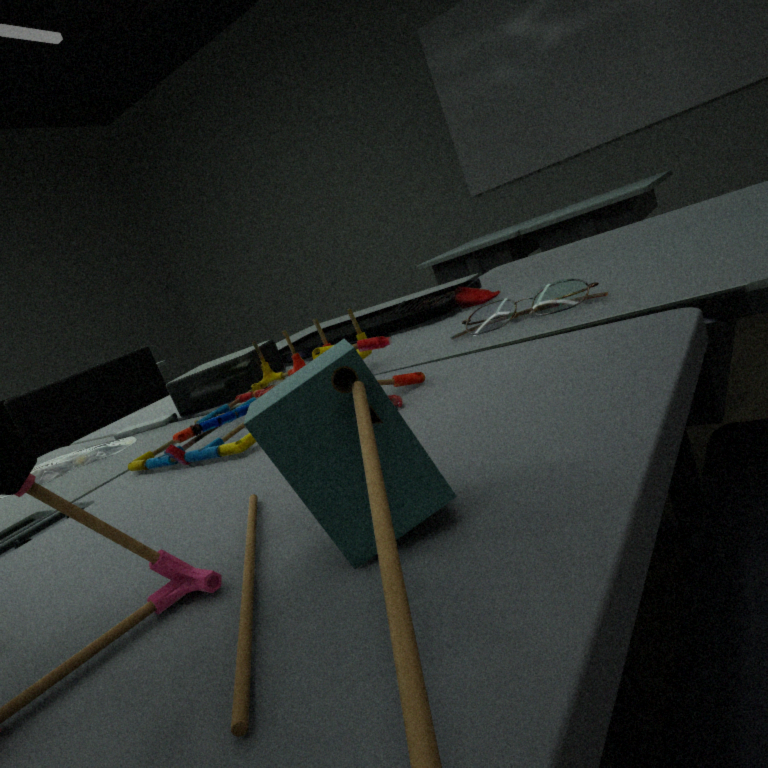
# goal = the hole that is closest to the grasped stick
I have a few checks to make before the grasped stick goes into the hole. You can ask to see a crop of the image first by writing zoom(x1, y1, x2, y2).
zoom(310, 340, 410, 440)
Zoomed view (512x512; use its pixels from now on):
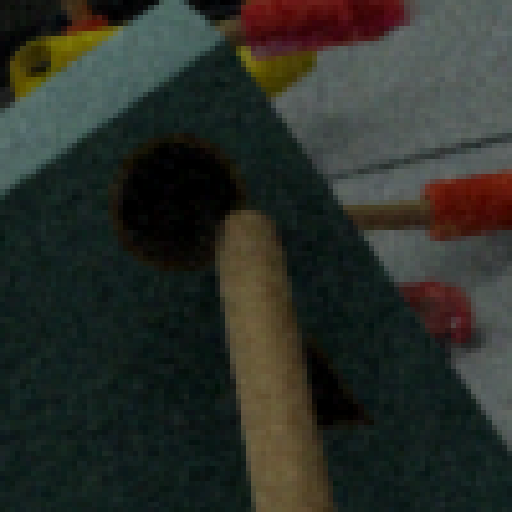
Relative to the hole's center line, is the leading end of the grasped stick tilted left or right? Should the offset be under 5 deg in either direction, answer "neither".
neither
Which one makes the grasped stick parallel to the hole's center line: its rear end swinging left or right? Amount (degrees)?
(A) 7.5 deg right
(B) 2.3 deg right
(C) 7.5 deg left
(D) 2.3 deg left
B
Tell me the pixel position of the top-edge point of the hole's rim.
(177, 143)
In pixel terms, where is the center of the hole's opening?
(178, 203)
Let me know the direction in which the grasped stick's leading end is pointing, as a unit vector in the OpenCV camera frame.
[-0.12, -0.42, 0.90]
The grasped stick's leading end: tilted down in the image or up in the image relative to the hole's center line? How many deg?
up, 16.0 deg
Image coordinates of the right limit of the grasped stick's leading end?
(279, 237)
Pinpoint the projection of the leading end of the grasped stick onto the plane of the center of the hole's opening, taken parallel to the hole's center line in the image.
(245, 236)
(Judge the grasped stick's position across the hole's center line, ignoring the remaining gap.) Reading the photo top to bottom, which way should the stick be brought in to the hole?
Toward the top
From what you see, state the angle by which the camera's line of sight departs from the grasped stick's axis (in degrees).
25.7 deg
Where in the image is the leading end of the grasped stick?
(246, 237)
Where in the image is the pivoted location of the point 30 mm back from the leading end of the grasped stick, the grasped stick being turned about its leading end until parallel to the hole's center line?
(303, 315)
